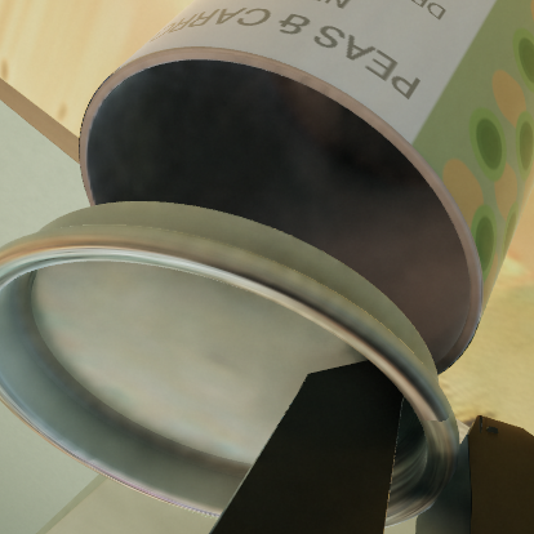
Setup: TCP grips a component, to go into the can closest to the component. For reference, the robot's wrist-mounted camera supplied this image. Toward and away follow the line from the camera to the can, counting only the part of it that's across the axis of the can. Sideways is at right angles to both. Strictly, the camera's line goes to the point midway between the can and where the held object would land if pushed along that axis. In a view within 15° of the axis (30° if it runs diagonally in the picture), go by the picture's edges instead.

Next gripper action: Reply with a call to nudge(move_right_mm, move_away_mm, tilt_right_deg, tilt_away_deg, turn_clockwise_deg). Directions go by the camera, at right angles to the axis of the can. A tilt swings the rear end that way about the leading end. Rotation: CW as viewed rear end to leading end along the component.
nudge(-3.6, -5.0, -11, 2, 0)
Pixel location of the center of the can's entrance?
[264, 246]
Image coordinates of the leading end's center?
[221, 356]
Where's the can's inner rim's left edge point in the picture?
[89, 128]
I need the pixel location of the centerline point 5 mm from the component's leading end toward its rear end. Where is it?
[209, 387]
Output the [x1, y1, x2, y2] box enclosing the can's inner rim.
[87, 61, 469, 388]
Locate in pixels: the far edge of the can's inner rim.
[205, 337]
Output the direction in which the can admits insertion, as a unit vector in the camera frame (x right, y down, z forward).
[0.42, -0.63, 0.65]
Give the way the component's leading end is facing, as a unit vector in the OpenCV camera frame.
[0.25, -0.71, 0.66]
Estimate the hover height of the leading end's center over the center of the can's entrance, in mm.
15.6 mm
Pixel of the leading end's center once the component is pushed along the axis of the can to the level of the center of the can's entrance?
[273, 277]
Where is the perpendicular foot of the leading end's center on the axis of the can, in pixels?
[210, 324]
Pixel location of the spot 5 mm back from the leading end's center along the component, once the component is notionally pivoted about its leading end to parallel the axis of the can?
[203, 384]
